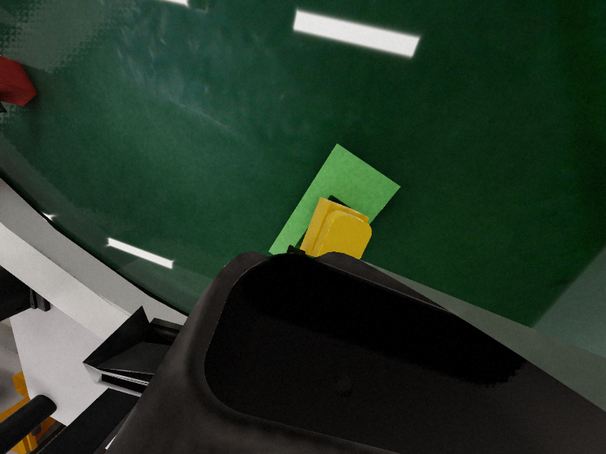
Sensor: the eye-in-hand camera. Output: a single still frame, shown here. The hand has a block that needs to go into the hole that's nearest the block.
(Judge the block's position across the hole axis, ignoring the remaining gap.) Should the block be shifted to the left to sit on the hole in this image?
No
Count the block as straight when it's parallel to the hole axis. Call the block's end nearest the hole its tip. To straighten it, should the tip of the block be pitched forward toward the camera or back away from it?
The tip should be pitched forward toward the camera.
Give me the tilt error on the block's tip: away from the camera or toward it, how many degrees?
Away from the camera, 3°
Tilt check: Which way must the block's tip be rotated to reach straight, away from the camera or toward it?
The tip must be rotated 3° toward the camera.
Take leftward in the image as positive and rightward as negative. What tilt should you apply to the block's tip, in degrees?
-13°
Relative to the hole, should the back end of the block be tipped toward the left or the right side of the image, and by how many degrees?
Toward the left side, 13 degrees
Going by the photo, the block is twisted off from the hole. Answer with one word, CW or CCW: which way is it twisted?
CCW
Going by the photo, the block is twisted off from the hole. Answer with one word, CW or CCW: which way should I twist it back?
CW
